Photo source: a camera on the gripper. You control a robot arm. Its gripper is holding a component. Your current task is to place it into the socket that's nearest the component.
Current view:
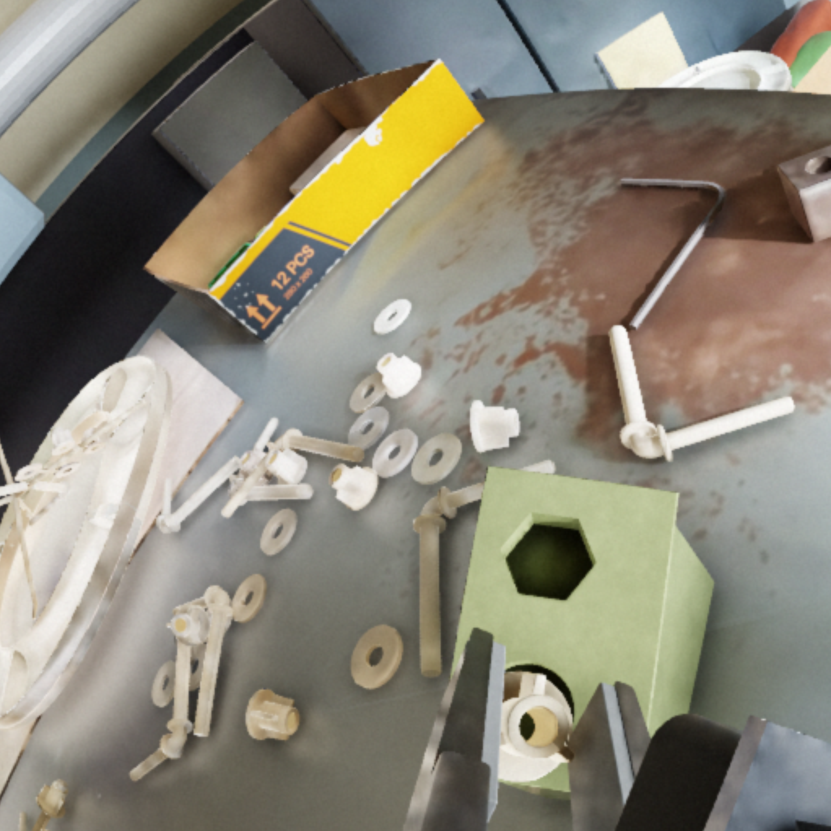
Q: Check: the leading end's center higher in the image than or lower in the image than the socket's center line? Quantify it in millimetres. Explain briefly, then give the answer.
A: Leading end at [517, 726], socket at [523, 711]
Gap along the axis ≈ 21.4 mm
Pushed straight in, it lands at [525, 725]
Its miss has a component of 14.3 px toward the bottom of the picture
Scale that way ≈ 4.04 px/mm
Offset = 14.3 / 4.04 = 3.5 mm
=> lower, 3.5 mm
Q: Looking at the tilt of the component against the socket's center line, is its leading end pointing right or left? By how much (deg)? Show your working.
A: Leading end at [517, 726]
10 mm back along its center line: [528, 726]
If it were straight, that would be at [512, 727]
The difference has a component of 15.1 px right
At about 4.9 px/mm, that's 15.1 / 4.9 = 3.1 mm
Its rear end leans asin(3.1 / 10) = 18° that way, so its leading end points left
=> left, 18°
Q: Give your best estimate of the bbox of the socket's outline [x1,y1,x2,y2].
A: [474, 660, 574, 761]
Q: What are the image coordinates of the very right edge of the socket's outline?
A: [574, 711]
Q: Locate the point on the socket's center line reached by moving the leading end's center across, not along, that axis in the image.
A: [515, 710]
